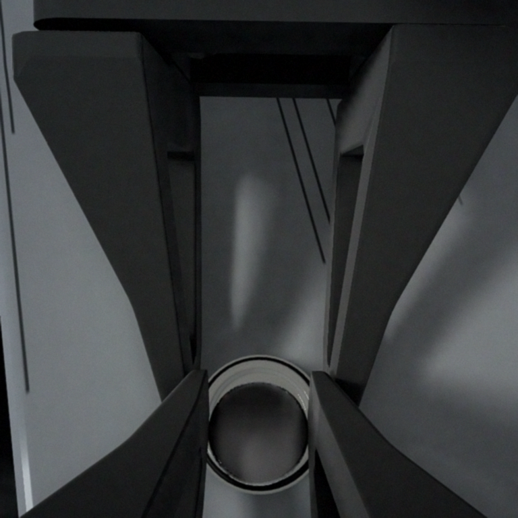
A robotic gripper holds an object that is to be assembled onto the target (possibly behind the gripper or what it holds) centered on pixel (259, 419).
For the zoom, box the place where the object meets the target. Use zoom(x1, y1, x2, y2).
zoom(130, 238, 410, 518)
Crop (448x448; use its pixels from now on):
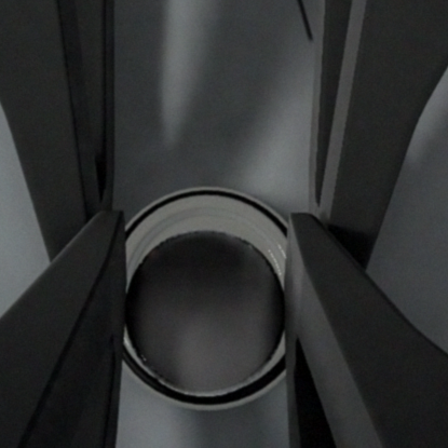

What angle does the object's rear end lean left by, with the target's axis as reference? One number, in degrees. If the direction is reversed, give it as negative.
-1

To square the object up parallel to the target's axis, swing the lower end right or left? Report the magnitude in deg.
1° right

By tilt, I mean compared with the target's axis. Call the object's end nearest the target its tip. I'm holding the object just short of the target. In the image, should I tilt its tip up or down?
Up

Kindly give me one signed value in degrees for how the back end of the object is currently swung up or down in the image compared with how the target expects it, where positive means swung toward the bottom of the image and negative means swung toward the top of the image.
-5°

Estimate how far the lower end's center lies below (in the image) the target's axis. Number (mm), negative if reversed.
3

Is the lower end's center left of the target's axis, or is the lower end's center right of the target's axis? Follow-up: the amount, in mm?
0 mm

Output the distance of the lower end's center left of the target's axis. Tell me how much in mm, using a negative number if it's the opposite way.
0

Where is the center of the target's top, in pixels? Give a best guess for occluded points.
(207, 290)

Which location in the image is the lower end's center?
(205, 311)

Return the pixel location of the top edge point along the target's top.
(207, 193)

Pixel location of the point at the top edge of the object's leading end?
(205, 232)

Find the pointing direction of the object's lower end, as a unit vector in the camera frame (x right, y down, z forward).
[-0.01, 0.41, 0.91]

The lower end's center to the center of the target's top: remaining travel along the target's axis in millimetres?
Hard to tell from nearly end-on: probably 0 to 6 mm. A look from the side would settle it.

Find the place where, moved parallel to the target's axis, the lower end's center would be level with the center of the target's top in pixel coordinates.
(205, 313)
